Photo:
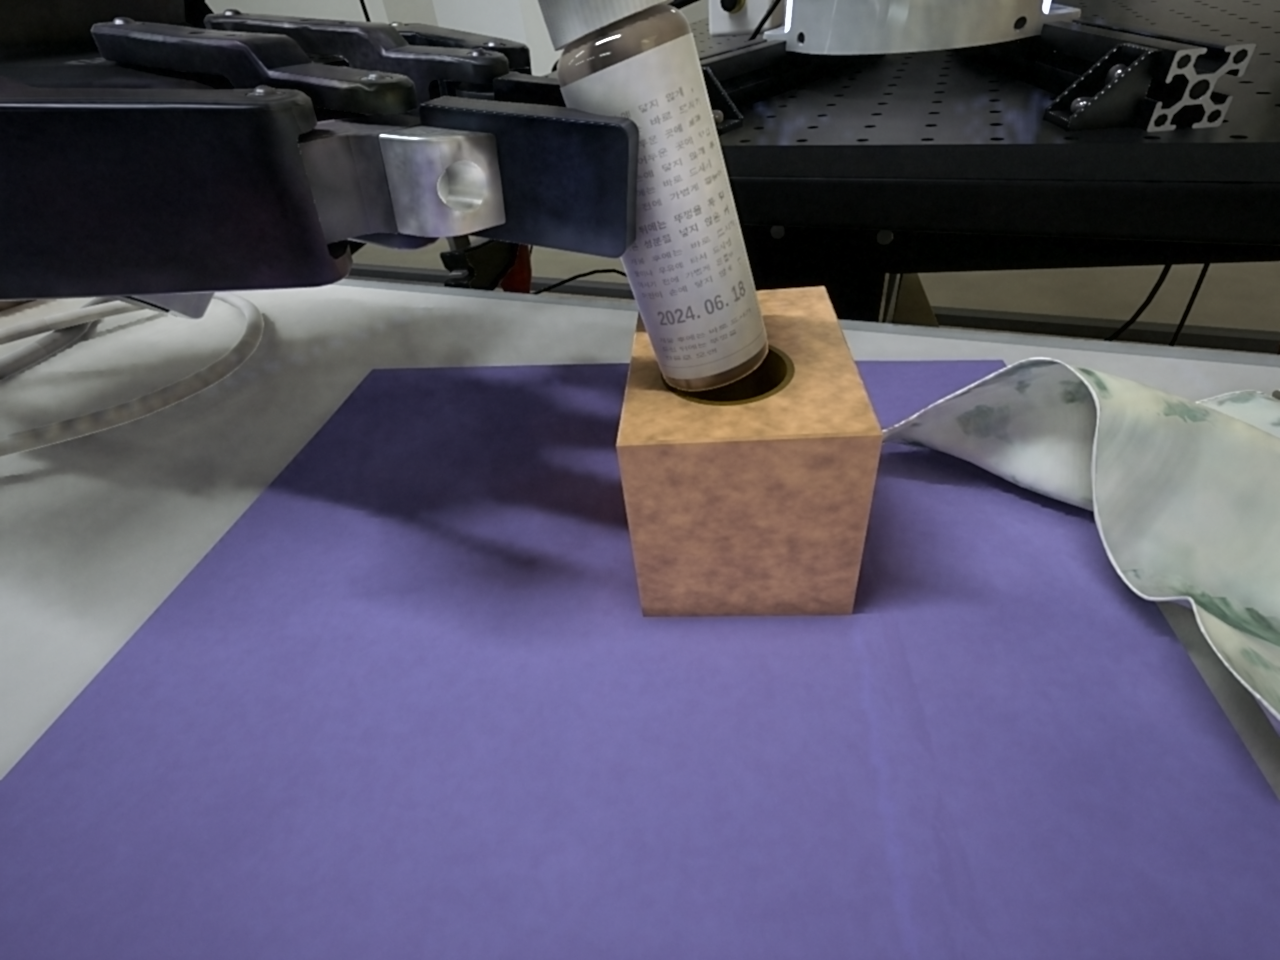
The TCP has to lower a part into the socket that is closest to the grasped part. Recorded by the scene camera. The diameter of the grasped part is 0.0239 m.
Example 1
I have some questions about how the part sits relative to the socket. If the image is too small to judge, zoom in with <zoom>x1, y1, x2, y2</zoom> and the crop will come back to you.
<zoom>490, 0, 1050, 560</zoom>
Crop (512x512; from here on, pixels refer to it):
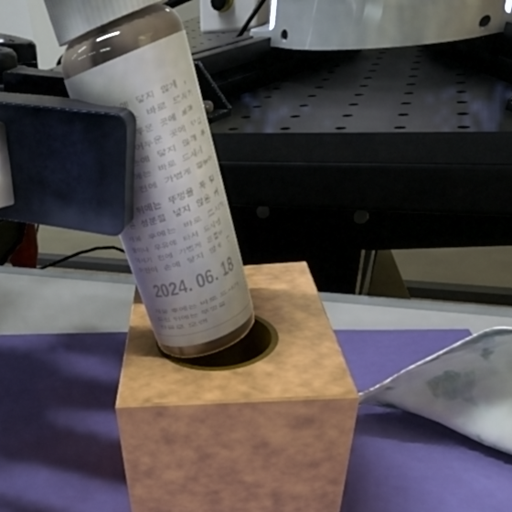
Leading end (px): x=207, y=334
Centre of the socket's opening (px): x=216, y=338
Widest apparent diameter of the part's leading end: 98 px
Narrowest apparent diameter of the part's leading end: 40 px
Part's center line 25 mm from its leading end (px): x=176, y=233
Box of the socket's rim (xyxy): [162, 312, 271, 367]
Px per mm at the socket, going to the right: 4.1
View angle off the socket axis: 60.3°
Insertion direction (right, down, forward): [0.10, 0.77, 0.63]
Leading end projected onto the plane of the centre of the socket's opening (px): x=207, y=343

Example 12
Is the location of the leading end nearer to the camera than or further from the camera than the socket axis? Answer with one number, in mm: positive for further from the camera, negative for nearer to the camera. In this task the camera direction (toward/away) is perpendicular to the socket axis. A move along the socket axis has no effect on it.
-2.5

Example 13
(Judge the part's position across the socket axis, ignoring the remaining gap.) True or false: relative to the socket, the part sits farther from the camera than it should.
False

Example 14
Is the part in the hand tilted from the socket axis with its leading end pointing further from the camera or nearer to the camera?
Nearer

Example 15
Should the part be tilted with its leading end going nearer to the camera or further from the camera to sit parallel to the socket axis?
Further
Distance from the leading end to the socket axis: 3.3 mm
